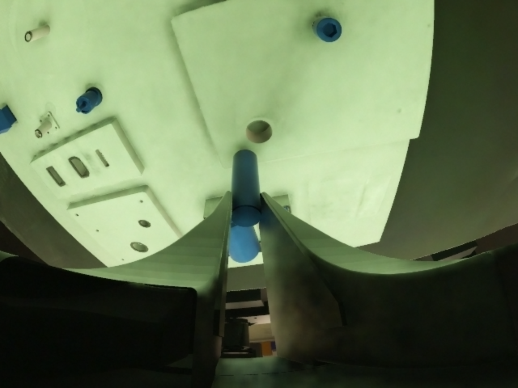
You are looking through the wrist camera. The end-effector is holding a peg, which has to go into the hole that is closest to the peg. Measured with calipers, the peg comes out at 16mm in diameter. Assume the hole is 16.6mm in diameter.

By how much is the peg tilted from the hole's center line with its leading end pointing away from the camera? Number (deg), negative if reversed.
+3.0
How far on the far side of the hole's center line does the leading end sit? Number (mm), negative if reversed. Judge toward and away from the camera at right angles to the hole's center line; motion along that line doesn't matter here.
+16
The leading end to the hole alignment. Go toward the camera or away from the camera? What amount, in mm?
toward, 16 mm
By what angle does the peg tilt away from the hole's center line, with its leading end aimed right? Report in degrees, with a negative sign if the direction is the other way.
0.0
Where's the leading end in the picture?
(245, 159)
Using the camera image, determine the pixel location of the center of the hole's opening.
(258, 132)
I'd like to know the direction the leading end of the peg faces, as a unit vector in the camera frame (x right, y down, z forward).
[-0.05, -0.67, 0.74]
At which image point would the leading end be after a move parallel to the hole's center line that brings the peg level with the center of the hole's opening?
(245, 154)
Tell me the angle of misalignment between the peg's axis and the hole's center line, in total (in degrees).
3.0 deg
